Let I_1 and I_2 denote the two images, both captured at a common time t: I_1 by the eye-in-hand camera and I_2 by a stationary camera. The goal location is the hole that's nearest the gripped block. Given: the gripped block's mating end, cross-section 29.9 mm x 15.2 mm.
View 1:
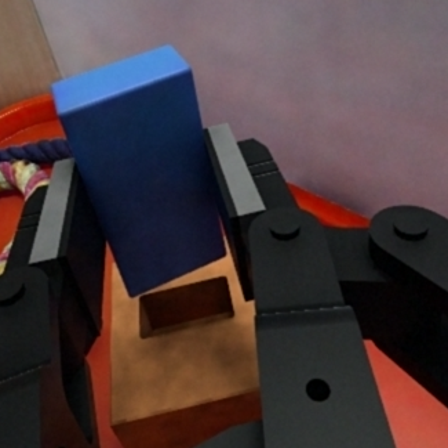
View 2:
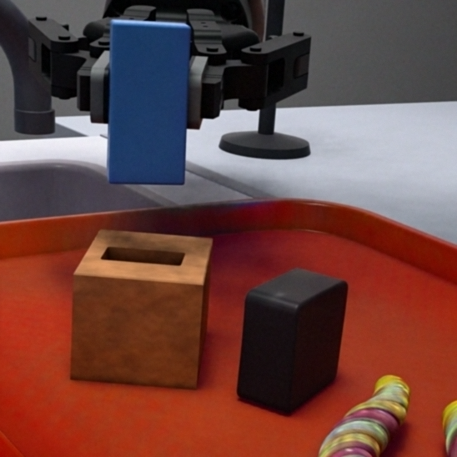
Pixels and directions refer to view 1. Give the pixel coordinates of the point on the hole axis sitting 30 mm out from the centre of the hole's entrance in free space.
(165, 245)

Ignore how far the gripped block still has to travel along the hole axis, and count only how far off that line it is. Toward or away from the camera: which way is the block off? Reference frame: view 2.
Away from the camera

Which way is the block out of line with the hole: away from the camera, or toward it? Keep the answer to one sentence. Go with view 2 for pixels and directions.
It is out of line away from the camera.

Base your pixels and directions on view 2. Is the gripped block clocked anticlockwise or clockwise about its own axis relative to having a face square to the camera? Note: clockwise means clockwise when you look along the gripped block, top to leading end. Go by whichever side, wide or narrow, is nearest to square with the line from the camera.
Anticlockwise

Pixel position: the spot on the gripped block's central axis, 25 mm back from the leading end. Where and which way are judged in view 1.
(152, 196)

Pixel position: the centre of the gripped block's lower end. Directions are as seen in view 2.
(145, 180)

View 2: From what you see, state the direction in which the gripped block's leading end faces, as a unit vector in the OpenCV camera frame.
[-0.07, 0.96, 0.28]

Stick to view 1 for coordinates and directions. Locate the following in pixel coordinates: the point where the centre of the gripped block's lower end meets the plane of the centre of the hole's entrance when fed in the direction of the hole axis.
(191, 319)

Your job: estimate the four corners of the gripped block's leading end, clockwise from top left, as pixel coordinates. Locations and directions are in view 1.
(117, 262), (208, 224), (229, 256), (130, 301)

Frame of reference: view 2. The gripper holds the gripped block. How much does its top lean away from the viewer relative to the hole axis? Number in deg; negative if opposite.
0

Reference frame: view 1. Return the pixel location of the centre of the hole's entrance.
(185, 306)

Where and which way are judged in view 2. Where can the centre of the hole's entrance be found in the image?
(143, 256)

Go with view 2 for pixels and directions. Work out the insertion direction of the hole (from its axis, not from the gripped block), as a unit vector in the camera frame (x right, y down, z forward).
[-0.07, 0.96, 0.28]

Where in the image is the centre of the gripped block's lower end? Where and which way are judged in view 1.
(172, 260)

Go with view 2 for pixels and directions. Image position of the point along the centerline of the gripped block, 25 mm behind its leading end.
(148, 117)

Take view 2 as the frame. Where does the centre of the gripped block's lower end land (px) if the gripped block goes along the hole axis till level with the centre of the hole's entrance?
(141, 251)

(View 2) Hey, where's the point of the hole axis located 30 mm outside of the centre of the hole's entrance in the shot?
(147, 182)

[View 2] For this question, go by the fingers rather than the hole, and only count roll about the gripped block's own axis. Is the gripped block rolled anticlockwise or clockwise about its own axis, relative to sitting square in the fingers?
Anticlockwise

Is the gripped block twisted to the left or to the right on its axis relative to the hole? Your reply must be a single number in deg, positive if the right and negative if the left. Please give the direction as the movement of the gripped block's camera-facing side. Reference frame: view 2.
14

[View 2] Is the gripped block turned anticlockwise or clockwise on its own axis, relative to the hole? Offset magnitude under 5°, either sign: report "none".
Anticlockwise
